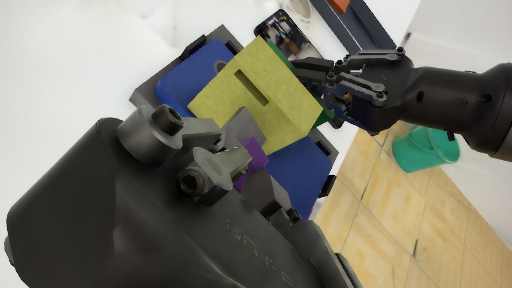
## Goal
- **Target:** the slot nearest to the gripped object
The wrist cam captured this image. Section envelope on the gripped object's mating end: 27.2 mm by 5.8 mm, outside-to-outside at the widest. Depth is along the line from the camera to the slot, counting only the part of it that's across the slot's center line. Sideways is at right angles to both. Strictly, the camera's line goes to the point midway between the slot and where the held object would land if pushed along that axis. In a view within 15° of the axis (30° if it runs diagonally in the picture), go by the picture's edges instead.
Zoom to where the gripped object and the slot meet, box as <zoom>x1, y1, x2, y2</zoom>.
<zoom>190, 30, 340, 180</zoom>
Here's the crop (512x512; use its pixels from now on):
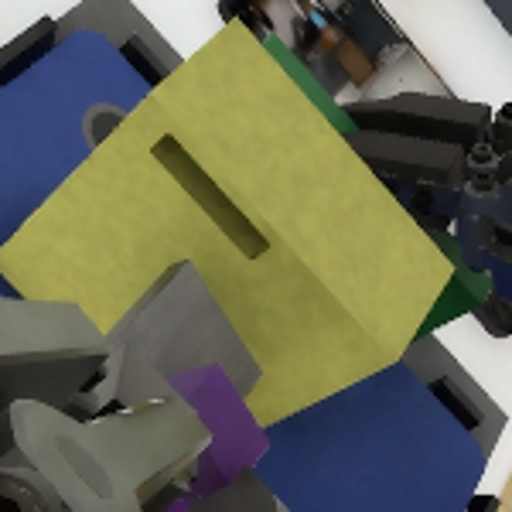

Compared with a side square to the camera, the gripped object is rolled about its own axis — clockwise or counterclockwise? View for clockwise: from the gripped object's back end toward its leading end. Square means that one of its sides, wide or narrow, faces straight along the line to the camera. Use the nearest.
clockwise

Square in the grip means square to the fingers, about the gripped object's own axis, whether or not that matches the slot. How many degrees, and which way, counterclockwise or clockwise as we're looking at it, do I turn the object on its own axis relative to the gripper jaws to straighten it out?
13 degrees counterclockwise

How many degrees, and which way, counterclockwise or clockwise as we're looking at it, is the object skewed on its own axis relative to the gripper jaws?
13 degrees clockwise

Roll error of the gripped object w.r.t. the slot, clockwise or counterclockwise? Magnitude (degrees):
clockwise, 14 deg

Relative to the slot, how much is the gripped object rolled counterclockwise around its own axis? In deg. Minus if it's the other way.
-14

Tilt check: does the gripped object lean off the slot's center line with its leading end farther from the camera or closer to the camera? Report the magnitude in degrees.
farther, 2 deg

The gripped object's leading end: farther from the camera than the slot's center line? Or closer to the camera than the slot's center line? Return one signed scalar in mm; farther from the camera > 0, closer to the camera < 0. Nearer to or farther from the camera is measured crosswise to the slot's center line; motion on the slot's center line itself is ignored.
+9.0

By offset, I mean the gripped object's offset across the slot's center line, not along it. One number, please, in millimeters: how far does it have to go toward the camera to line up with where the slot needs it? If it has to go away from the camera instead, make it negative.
+9.0 mm

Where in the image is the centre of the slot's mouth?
[210, 198]

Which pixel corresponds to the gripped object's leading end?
[218, 319]

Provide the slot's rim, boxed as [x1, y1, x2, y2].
[148, 131, 273, 261]

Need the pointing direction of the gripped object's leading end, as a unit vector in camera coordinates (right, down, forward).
[0.47, -0.61, 0.64]

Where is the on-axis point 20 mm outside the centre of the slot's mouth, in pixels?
[155, 257]

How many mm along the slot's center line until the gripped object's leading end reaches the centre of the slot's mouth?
13.6 mm

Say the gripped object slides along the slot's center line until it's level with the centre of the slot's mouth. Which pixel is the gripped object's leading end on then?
[251, 278]

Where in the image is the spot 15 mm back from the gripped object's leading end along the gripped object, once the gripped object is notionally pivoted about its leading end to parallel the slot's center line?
[177, 368]

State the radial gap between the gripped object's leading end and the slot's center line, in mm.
18.4 mm
